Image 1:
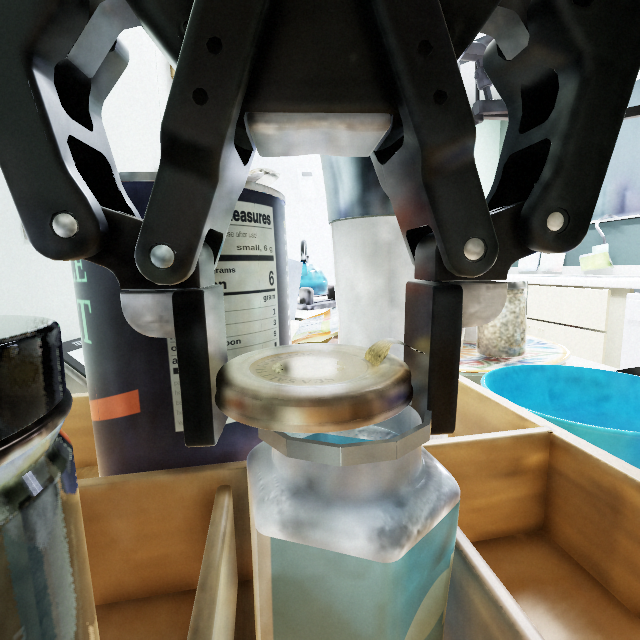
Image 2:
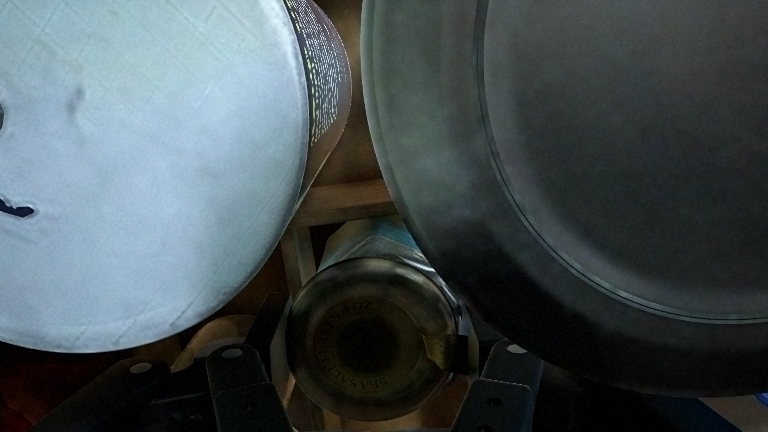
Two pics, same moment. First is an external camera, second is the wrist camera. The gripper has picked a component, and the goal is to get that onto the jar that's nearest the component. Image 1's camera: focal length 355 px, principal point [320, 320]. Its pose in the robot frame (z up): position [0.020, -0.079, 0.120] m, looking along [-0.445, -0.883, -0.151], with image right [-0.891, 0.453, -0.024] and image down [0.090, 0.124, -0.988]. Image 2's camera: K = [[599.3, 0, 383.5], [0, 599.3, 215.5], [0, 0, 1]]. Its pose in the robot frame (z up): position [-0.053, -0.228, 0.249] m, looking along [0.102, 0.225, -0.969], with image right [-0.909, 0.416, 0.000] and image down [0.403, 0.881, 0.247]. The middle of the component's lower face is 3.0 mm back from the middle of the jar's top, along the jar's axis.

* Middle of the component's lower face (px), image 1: [314, 388]
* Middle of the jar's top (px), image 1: [343, 403]
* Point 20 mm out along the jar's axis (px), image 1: [342, 326]
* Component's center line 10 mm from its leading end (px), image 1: [313, 351]
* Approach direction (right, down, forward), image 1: [0.02, 0.99, 0.15]
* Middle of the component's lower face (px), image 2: [371, 336]
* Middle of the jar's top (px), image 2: [395, 342]
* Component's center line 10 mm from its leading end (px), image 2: [371, 353]
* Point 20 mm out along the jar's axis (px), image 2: [397, 376]
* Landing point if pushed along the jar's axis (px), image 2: [371, 332]
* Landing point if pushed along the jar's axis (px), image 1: [314, 399]

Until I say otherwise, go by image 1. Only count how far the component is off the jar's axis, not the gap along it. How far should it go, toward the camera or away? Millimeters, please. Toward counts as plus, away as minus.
+2.9 mm

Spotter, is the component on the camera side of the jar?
No

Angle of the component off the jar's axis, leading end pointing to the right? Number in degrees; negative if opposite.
0
